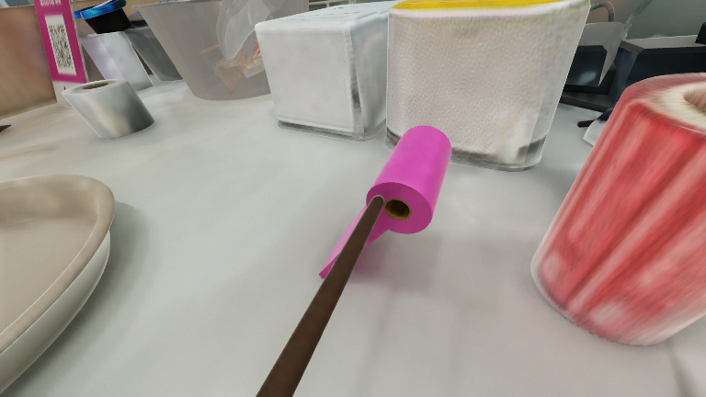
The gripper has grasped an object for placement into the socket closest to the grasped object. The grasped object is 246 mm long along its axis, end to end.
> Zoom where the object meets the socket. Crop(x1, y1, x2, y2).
crop(320, 140, 450, 270)
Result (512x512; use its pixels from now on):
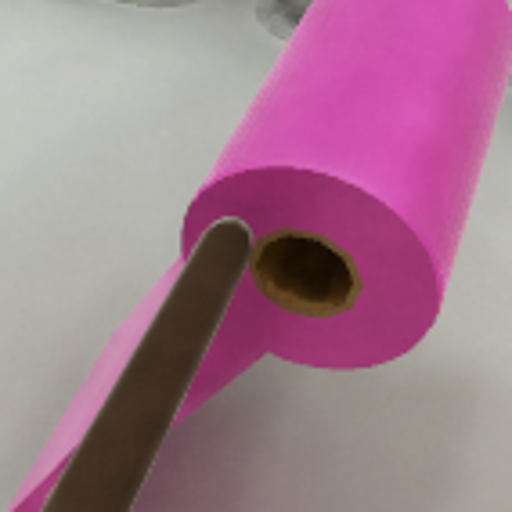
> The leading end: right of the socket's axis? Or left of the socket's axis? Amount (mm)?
6.3 mm left
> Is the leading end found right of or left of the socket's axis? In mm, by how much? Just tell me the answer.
6.3 mm left
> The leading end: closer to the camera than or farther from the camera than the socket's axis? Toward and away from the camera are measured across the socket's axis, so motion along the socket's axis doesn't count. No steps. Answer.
closer
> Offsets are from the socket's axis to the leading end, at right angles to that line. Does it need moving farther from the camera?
Yes.
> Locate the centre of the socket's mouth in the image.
(303, 274)
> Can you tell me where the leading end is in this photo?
(234, 232)
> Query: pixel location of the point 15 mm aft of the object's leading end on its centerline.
(161, 368)
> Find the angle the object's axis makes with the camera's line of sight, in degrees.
43
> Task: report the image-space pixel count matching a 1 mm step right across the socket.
12.7
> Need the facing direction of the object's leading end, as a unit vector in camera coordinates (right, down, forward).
[0.39, -0.60, 0.70]
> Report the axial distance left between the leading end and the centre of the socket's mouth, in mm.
2.5
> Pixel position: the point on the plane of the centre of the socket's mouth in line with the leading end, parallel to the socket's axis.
(244, 213)
